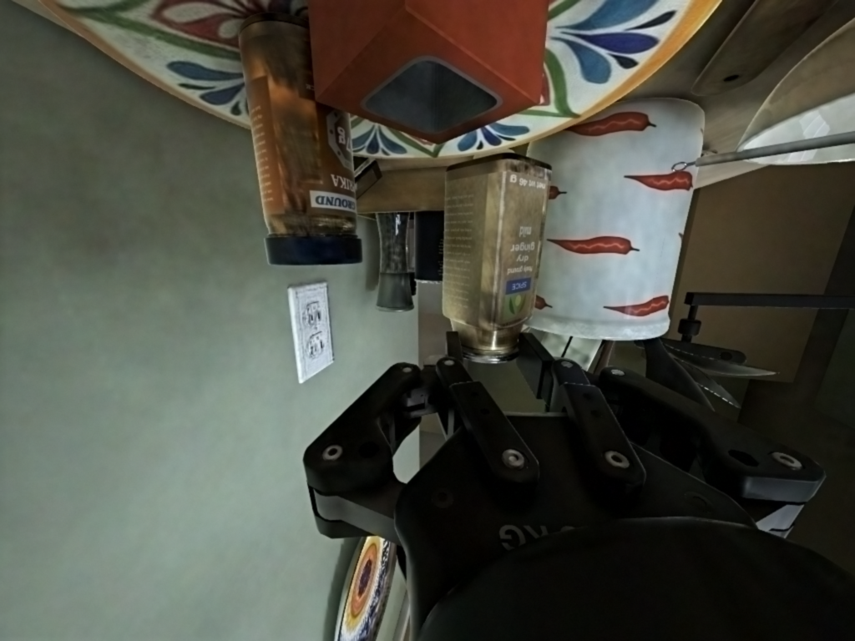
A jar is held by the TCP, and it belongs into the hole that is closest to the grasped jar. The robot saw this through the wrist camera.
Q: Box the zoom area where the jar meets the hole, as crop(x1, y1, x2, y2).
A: crop(190, 0, 710, 520)
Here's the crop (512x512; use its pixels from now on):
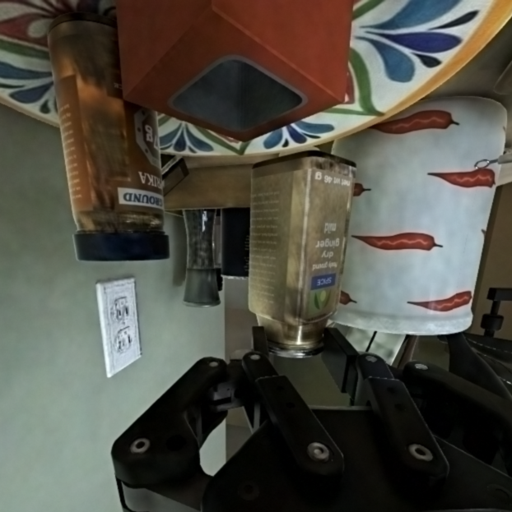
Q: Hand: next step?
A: Tilt the jar's rear end 3.7 deg closer to the camera, pivoting on its leading end. Move the jar 33.3 mm left and 23.3 mm closer to the camera. Then guide it straight in.
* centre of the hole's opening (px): (236, 103)
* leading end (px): (303, 163)
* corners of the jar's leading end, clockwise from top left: (246, 163), (315, 146), (361, 162), (295, 174)
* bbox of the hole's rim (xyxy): [166, 53, 309, 132]
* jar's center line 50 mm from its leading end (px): (296, 258)
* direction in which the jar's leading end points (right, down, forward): [0.01, -0.95, -0.30]
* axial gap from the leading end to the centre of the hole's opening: 19.0 mm
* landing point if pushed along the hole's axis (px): (306, 122)
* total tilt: 3.8 deg
